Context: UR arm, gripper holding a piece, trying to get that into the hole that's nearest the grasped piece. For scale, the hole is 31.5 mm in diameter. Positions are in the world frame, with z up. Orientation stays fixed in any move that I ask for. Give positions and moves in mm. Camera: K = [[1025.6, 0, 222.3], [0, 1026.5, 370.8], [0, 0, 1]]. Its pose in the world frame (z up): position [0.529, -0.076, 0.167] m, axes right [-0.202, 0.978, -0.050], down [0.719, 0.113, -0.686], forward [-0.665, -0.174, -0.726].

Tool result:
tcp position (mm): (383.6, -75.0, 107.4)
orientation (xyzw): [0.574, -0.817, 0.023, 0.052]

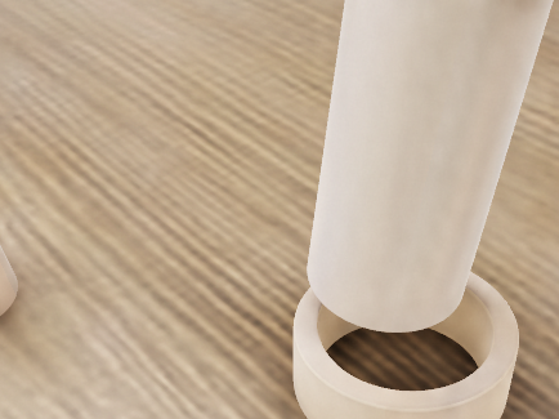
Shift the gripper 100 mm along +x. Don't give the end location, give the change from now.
(100.0, 0.0, 0.0)
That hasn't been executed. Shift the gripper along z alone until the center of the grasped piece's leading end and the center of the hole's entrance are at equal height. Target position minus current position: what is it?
(0.0, 0.0, -3.7)
